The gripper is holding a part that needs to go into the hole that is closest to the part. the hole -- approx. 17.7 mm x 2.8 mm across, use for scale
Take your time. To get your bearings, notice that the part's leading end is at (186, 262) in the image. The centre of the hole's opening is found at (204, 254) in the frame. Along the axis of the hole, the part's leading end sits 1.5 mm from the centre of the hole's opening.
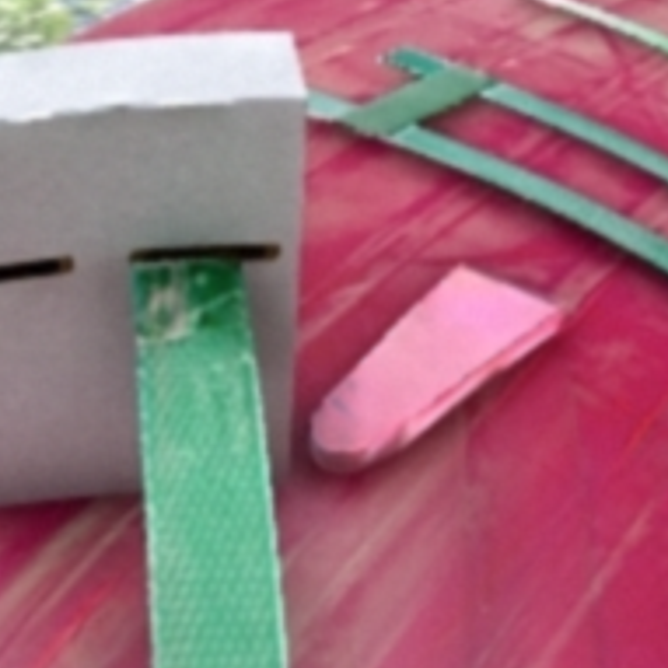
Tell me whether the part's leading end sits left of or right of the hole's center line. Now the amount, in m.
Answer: Left, 0.0026 m
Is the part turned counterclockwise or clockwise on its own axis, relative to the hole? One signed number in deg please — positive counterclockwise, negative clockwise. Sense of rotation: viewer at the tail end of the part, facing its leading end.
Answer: -1.4
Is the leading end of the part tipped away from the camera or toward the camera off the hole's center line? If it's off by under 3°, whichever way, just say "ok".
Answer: Toward
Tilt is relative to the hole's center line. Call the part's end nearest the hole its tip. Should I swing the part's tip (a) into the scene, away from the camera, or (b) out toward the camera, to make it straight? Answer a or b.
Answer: a
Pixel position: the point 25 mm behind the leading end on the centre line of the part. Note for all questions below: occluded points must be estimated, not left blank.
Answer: (192, 380)
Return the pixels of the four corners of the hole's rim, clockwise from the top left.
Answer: (141, 250), (266, 245), (266, 259), (143, 264)
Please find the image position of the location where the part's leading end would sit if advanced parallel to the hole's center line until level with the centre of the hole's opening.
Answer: (186, 257)
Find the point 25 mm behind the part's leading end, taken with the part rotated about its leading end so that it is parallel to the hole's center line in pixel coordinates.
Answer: (191, 365)
